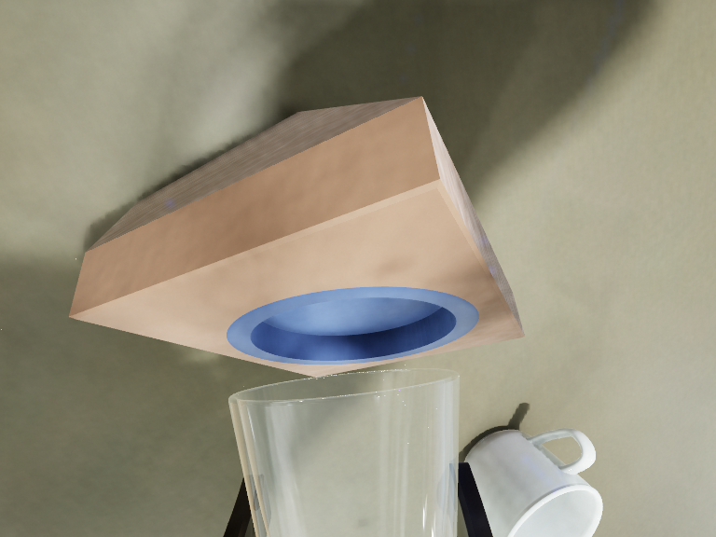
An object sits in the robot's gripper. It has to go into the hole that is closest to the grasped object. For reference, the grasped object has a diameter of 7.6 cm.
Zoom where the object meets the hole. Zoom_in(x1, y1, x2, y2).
zoom_in(170, 117, 590, 537)
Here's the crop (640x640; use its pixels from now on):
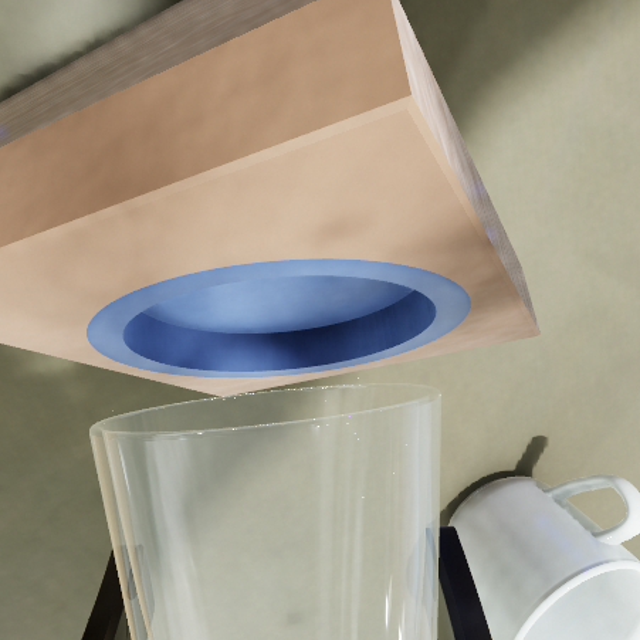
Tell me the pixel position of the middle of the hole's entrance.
x=281, y=334
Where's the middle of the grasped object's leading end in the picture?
x=267, y=403
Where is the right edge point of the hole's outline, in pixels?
x=432, y=322
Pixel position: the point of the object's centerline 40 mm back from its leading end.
x=285, y=597
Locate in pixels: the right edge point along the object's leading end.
x=434, y=385
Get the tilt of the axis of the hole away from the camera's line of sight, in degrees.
74°
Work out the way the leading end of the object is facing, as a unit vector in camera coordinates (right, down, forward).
[-0.10, -0.98, 0.19]
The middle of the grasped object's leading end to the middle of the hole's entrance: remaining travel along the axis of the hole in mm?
18.2 mm
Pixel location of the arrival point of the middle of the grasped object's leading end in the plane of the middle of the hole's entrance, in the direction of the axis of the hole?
x=262, y=325
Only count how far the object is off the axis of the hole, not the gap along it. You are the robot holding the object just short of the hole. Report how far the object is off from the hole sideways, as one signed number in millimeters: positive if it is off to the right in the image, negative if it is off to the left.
-4.5 mm
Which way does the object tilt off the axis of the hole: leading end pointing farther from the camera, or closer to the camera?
closer
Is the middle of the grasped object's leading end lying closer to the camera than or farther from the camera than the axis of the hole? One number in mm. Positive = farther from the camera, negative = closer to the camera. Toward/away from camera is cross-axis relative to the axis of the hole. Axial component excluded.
-8.6
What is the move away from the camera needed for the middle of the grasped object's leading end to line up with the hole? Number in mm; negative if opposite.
8.6
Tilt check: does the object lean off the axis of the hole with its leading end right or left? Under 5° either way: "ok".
ok
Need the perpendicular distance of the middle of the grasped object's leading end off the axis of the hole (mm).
9.7 mm
